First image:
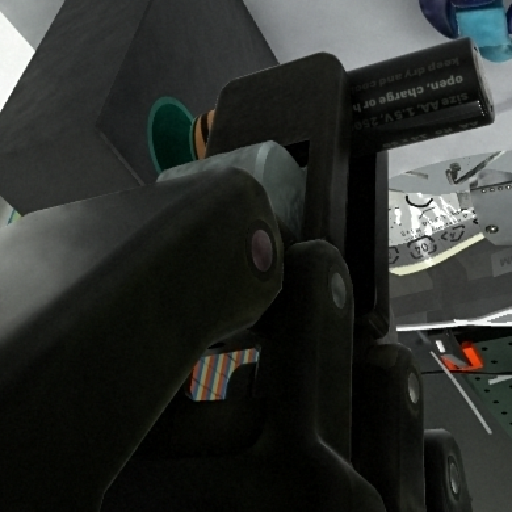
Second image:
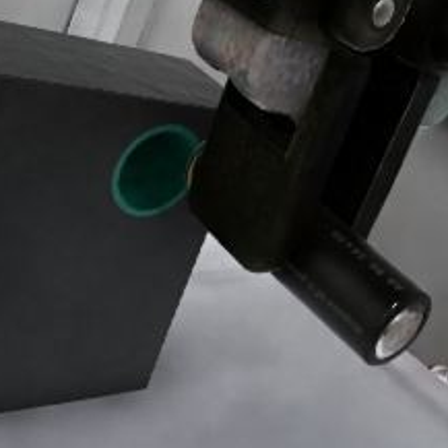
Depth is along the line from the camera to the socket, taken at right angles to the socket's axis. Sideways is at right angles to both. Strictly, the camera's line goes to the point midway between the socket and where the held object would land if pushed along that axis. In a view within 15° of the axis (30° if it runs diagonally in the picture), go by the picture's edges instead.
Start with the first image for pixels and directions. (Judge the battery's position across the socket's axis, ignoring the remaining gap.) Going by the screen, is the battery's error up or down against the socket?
The error is down on the screen.
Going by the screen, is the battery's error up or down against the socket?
The error is down on the screen.
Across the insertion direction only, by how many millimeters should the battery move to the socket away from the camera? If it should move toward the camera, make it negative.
+8.3 mm
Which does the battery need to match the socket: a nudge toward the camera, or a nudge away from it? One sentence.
It needs a nudge away from the camera.
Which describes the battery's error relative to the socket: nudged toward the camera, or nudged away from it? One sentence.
It's nudged toward the camera.
